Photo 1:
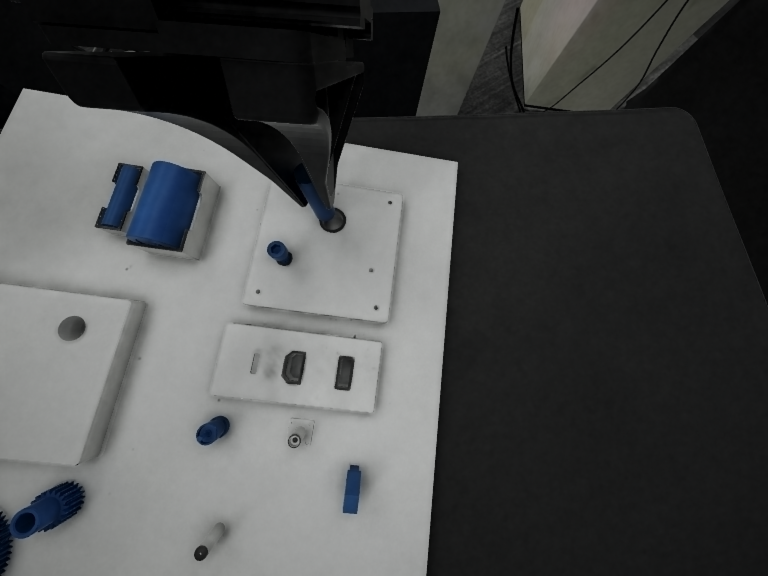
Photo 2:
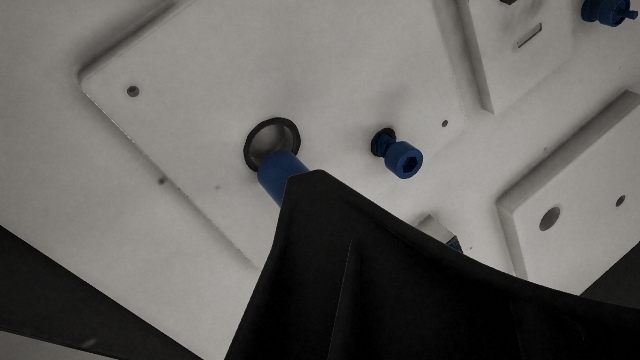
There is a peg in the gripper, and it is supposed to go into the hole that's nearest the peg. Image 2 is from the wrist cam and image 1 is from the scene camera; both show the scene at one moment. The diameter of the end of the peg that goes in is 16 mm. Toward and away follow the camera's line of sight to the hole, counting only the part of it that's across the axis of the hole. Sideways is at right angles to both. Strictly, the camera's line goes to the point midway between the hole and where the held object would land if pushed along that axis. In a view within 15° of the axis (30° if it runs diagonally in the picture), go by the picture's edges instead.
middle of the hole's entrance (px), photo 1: (332, 219)
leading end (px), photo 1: (325, 212)
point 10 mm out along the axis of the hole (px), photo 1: (331, 214)
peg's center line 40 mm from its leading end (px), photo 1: (311, 182)
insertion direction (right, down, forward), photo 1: [-0.08, 0.19, 0.98]
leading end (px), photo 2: (277, 169)
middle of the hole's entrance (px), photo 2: (272, 146)
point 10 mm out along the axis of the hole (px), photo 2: (284, 159)
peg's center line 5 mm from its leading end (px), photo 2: (283, 176)
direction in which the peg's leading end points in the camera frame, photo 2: [-0.52, -0.50, 0.69]
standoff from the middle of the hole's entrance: 4 mm
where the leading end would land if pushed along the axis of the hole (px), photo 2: (272, 164)
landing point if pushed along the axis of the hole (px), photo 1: (326, 214)
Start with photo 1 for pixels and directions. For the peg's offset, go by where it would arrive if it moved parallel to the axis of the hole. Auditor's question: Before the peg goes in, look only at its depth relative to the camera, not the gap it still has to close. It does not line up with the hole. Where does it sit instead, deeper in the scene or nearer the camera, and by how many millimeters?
Deeper in the scene, 6 mm
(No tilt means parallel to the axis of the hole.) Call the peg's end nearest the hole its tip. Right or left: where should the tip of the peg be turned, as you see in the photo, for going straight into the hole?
left
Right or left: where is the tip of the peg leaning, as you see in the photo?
right
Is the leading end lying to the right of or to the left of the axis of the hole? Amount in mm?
left, 4 mm
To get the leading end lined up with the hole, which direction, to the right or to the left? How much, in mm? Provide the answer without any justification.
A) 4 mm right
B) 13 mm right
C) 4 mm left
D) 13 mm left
A
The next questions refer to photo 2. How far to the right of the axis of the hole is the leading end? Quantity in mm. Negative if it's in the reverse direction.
-4
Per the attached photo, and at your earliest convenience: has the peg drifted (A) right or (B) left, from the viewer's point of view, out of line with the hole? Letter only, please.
B
